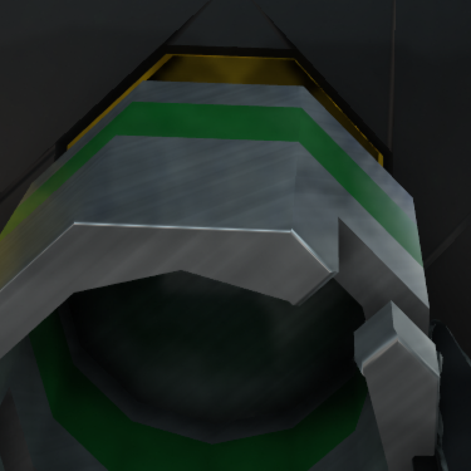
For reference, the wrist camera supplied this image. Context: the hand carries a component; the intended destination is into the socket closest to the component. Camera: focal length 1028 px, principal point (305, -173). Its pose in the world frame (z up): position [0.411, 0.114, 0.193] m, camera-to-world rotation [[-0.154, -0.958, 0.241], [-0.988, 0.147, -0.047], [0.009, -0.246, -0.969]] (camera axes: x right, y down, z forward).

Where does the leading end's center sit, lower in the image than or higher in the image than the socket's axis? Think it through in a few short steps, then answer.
Leading end at (220, 263), socket at (218, 222)
Gap along the axis ≈ 24.8 mm
Pushed straight in, it lands at (233, 232)
Its miss has a component of 10.1 px toward the bottom of the picture
Scale that way ≈ 7.98 px/mm
Offset = 10.1 / 7.98 = 1.3 mm
=> lower
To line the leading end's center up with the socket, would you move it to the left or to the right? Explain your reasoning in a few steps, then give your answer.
Leading end at (220, 263), socket at (218, 222)
Gap along the axis ≈ 24.8 mm
Pushed straight in, it lands at (233, 232)
Its miss has a component of 15.0 px to the right
Scale that way ≈ 7.5 px/mm
Offset = 15.0 / 7.5 = 2.0 mm
=> left
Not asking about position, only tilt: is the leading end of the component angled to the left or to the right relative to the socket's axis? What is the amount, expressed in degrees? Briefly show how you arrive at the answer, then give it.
Leading end at (220, 263)
30 mm back along its center line: (179, 466)
If it were straight, that would be at (194, 323)
The difference has a component of 14.0 px to the left
At about 12.3 px/mm, that's 14.0 / 12.3 = 1.1 mm
Its rear end leans asin(1.1 / 30) = 2° that way, so its leading end points to the right
=> 2° right
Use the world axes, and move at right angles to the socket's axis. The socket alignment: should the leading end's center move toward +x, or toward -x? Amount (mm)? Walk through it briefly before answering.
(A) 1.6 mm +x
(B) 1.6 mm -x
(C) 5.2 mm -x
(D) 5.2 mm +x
Move to the right ≈ -2.0 mm, along [-0.15, -0.99, 0.00]
Move toward the bottom of the picture ≈ -1.3 mm, along [-0.99, 0.15, 0.00]
x: -2.0 × -0.15 + -1.3 × -0.99 = 1.6 mm
=> A
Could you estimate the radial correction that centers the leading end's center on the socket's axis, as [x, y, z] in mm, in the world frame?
[1.6, 1.8, 0.0]
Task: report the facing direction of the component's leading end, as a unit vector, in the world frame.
[0.36, -0.09, -0.93]
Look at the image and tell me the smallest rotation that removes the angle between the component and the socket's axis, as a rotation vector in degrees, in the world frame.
[6, 21, 0]
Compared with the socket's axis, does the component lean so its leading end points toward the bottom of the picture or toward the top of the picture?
up
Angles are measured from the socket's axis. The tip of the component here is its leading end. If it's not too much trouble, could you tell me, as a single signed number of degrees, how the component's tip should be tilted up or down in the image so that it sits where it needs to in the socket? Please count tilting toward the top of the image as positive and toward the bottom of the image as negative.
-22°
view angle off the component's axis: 31°
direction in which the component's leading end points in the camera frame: [0.03, -0.13, 0.99]
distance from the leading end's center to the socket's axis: 2.4 mm
